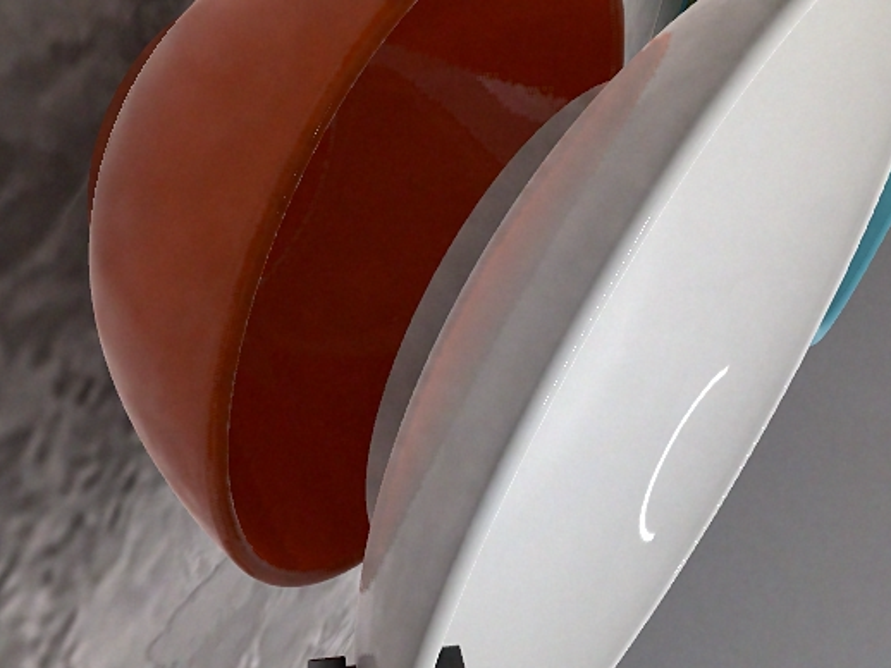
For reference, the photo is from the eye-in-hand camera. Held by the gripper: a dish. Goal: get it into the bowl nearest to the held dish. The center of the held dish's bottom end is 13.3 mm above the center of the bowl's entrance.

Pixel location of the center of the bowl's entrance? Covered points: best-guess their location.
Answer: (458, 278)
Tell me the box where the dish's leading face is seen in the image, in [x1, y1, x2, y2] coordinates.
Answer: [365, 75, 670, 558]
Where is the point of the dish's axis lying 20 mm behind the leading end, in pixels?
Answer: (636, 388)
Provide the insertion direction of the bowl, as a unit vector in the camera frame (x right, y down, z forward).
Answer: [-0.85, -0.44, 0.29]
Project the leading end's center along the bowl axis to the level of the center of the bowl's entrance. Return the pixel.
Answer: (467, 300)
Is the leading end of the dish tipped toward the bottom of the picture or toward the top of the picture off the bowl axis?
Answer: up
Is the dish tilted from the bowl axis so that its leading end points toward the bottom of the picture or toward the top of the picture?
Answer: up
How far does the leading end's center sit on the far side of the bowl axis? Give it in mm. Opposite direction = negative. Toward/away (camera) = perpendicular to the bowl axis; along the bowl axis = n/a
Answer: 7.9
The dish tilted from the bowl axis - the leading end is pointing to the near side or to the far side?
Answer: far side
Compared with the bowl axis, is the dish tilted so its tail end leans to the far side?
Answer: no
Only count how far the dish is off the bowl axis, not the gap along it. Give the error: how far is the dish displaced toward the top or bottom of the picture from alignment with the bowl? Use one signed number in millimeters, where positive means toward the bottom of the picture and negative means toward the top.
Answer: +2.6 mm
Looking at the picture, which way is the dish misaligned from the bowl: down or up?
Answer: Down
